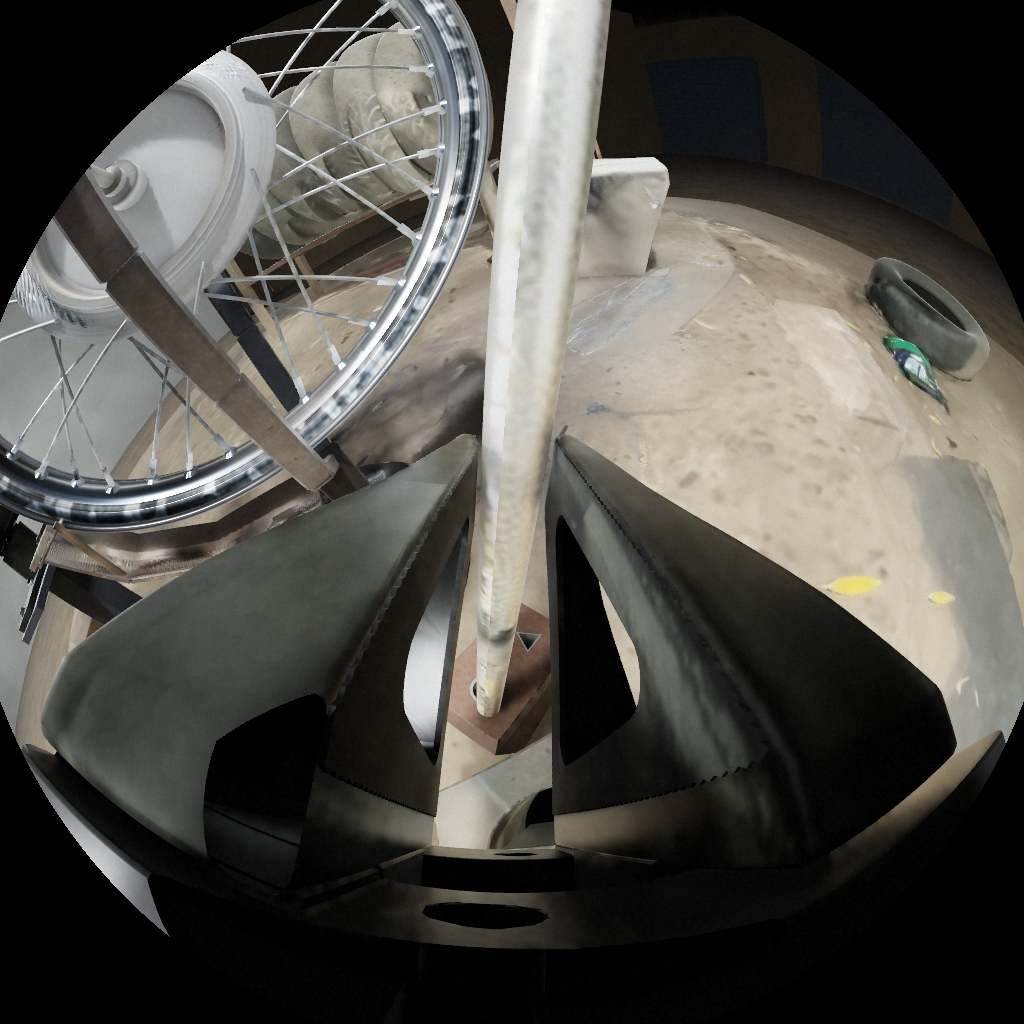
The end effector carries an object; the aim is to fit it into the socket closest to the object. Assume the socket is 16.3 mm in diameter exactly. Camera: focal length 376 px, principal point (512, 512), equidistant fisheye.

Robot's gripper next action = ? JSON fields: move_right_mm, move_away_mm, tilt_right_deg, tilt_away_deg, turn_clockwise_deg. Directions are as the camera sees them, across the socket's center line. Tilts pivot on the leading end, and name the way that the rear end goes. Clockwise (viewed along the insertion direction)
{"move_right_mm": -1.8, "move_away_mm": 10.8, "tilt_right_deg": 0, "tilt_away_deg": 5, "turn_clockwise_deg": 0}
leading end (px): (488, 706)
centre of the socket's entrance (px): (486, 689)
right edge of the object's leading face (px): (500, 707)
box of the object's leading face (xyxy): [476, 695, 500, 716]
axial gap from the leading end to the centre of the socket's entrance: 0.6 mm
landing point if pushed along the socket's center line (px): (488, 706)
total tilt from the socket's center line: 5°
